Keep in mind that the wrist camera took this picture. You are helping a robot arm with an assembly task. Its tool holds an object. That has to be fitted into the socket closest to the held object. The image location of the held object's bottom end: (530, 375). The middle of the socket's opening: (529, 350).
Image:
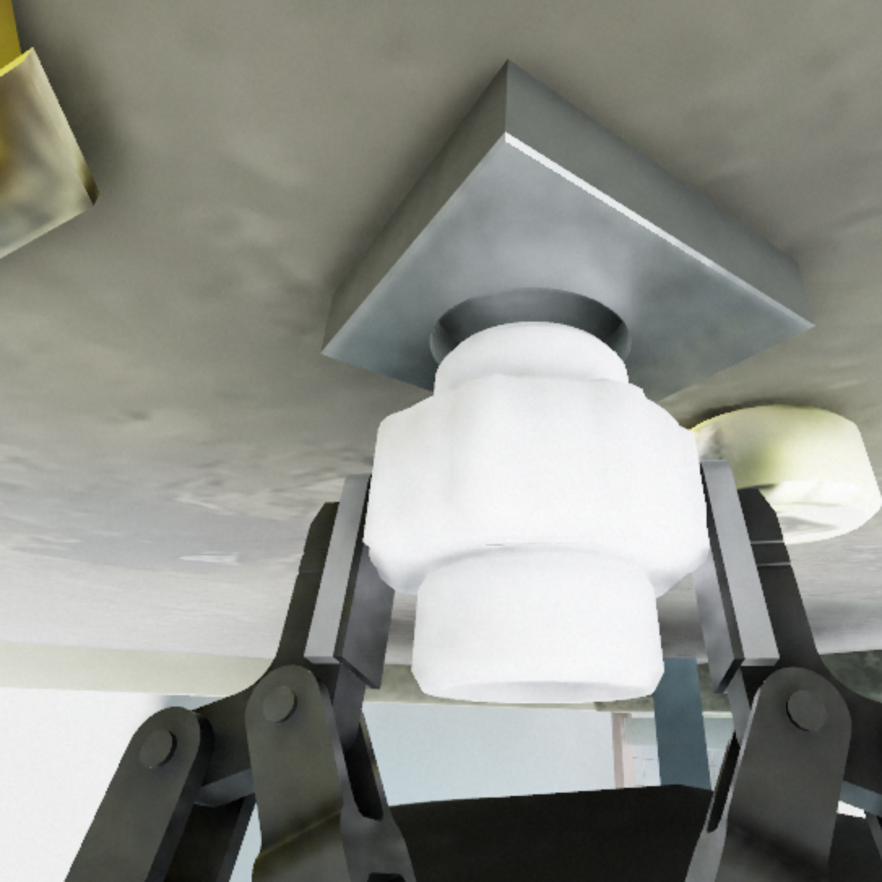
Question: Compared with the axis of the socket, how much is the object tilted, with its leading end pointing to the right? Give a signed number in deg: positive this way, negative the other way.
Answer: -1

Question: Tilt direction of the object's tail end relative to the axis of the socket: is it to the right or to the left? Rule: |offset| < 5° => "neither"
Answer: neither

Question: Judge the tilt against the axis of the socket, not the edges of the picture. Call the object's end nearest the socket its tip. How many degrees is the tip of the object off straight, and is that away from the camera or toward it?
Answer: 4°, away from the camera

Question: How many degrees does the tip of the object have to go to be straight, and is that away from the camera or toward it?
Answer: 4°, toward the camera

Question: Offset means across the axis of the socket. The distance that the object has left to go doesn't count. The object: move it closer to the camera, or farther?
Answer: Closer

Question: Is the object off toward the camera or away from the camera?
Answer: away from the camera

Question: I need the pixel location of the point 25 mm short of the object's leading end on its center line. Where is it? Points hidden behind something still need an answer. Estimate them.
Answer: (532, 476)

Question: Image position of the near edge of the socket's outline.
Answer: (529, 287)

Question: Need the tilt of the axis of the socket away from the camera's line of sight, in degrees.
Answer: 57

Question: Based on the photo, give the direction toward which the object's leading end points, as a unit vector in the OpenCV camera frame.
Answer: [0.01, -0.84, 0.54]

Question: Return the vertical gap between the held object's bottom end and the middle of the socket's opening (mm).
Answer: 4.1

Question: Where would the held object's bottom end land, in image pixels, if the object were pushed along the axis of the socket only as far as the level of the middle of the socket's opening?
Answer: (530, 360)
